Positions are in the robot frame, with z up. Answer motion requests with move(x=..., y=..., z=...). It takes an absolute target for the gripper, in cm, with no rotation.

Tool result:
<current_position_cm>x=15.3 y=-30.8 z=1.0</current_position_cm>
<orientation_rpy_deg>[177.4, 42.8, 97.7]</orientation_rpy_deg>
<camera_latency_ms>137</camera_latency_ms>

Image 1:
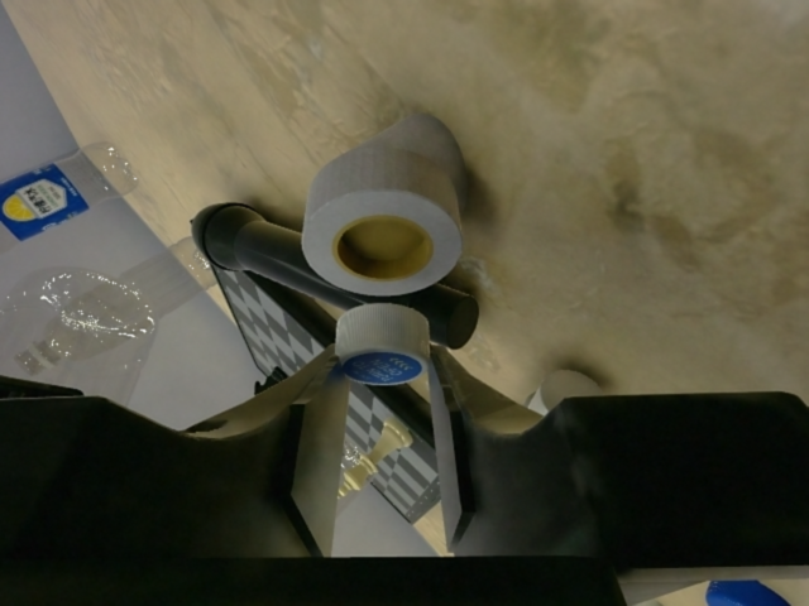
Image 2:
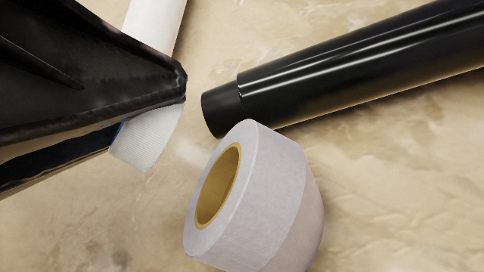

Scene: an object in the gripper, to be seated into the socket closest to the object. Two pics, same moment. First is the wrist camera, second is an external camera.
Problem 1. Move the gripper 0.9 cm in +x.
move(x=16.2, y=-30.8, z=1.0)
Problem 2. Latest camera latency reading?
137 ms
